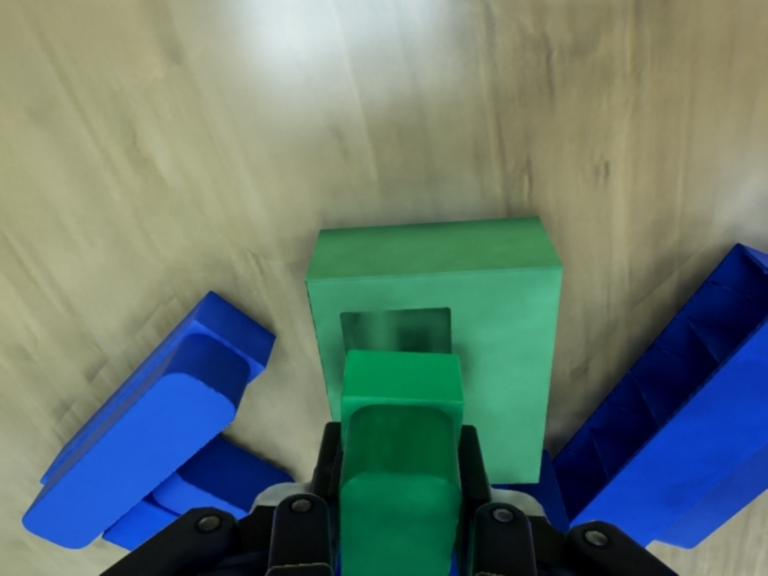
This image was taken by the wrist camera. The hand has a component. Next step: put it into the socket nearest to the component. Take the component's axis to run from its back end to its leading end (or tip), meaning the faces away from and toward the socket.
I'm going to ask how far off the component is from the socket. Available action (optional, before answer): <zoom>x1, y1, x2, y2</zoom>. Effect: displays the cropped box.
<zoom>210, 206, 580, 576</zoom>
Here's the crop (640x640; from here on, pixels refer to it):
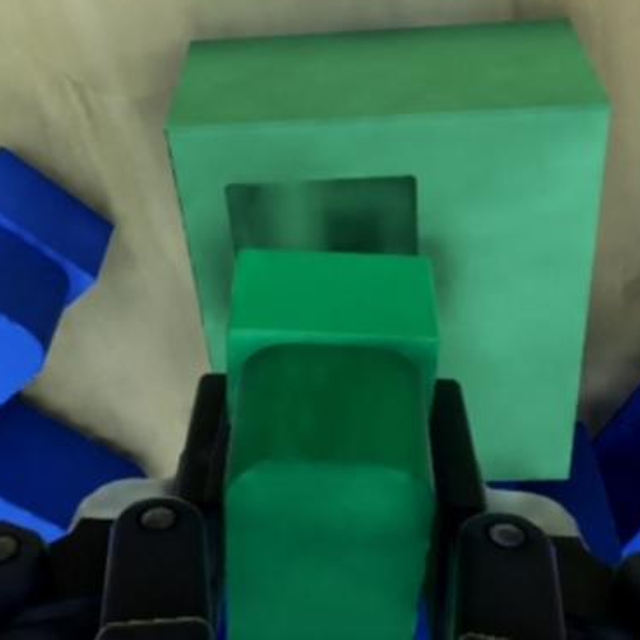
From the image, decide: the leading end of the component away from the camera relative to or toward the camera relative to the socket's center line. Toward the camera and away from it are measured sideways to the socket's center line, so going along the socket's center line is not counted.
away
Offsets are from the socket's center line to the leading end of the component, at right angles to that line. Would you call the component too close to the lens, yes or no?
No
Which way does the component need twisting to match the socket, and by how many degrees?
Counterclockwise, 6°
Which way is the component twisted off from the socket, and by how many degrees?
Clockwise, 6°
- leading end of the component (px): (325, 388)
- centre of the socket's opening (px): (331, 318)
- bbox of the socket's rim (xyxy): [223, 174, 421, 433]
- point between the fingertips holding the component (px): (324, 433)
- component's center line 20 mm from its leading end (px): (324, 483)
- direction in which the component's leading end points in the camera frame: [0.03, -0.54, 0.84]
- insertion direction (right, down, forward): [0.04, -0.54, 0.84]
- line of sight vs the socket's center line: 44 degrees
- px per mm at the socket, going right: 5.2
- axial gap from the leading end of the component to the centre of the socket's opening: 16 mm
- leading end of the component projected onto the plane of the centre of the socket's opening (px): (326, 324)
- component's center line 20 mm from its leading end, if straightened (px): (324, 483)
